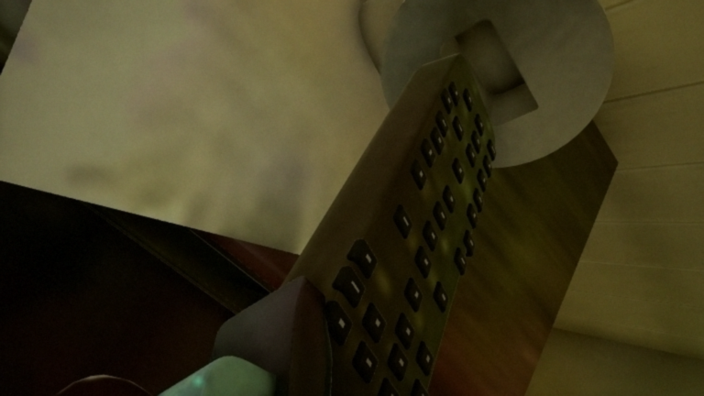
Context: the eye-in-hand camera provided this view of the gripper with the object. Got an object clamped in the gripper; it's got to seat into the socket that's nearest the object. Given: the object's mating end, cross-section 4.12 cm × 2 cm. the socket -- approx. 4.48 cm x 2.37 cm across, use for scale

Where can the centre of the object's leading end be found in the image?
[459, 101]
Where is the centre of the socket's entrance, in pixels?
[487, 77]
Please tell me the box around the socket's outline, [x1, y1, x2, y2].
[441, 19, 537, 126]
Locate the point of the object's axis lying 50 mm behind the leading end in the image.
[424, 181]
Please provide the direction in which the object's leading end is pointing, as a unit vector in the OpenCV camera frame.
[0.37, -0.63, 0.68]
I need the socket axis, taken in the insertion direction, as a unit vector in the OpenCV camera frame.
[0.28, -0.63, 0.73]
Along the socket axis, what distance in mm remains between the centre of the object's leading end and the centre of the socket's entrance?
23 mm
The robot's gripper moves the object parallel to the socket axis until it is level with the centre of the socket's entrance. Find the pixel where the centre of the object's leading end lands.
[465, 75]
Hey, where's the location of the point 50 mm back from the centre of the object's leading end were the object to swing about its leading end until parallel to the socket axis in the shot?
[440, 180]
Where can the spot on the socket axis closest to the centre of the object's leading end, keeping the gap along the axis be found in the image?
[483, 104]
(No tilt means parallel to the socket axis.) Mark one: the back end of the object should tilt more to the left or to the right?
right
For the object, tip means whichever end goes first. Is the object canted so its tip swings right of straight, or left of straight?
Right
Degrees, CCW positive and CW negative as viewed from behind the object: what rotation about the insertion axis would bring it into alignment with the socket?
9°
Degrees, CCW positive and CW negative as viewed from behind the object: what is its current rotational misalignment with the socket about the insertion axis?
-9°
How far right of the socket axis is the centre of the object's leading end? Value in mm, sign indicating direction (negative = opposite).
-9
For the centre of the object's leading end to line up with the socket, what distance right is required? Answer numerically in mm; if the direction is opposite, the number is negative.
+9
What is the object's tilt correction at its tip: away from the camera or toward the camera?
The tip needs 2° away from the camera.
